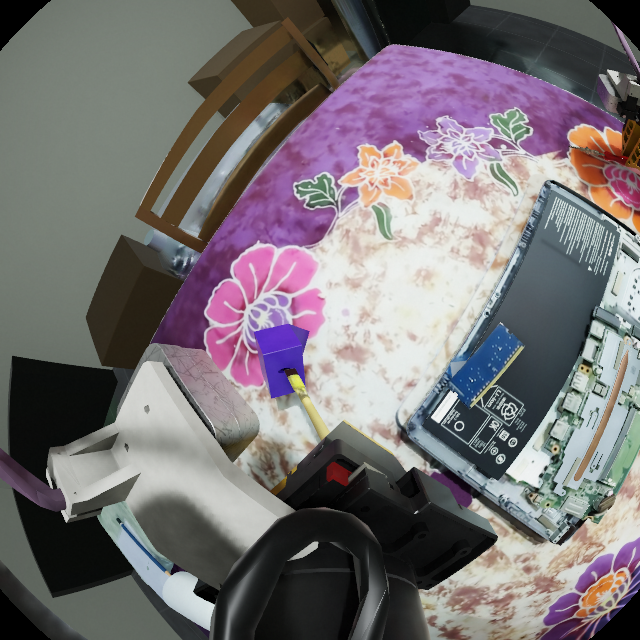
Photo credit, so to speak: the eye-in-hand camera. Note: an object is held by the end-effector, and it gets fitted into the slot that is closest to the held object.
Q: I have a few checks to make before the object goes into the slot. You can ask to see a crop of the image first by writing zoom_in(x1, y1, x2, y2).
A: zoom_in(250, 320, 350, 420)
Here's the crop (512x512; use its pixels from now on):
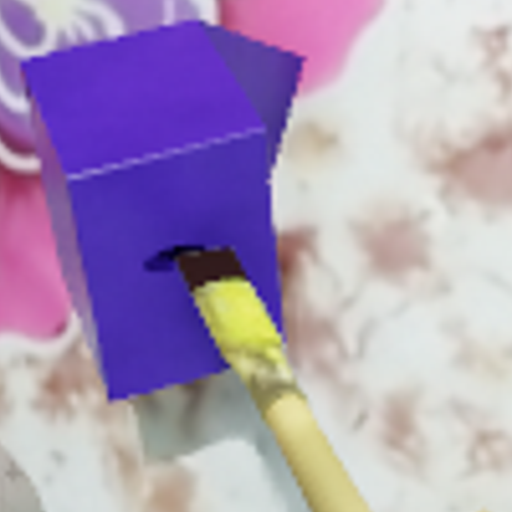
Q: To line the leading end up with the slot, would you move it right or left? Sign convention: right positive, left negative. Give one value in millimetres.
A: -4.4
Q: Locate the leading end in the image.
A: (203, 254)
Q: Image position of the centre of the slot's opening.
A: (176, 258)
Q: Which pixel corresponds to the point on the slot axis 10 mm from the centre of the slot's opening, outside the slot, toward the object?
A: (193, 293)
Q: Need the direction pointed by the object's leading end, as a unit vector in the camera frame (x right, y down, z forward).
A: [-0.37, -0.42, 0.82]
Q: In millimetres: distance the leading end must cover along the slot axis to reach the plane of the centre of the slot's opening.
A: 4.2 mm
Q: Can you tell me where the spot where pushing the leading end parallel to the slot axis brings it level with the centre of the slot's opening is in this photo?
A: (195, 240)
